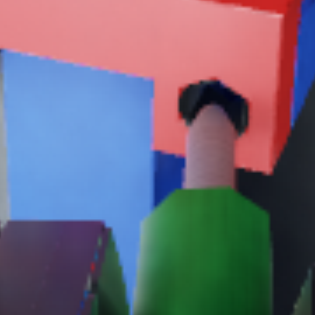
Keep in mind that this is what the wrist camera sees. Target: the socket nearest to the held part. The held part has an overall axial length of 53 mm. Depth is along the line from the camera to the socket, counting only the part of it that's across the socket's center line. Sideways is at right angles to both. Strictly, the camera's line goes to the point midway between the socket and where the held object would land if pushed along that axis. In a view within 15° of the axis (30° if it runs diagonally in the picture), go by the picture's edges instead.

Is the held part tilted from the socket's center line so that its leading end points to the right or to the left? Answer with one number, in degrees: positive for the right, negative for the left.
-14.2
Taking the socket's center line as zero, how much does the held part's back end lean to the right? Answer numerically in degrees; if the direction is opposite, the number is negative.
14.2
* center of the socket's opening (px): (213, 112)
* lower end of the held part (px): (212, 112)
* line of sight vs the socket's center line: 38.0°
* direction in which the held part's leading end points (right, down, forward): [-0.09, -0.54, 0.83]
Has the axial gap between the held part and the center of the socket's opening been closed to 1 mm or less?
yes
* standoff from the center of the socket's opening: 0 mm
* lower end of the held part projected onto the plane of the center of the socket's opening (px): (213, 111)
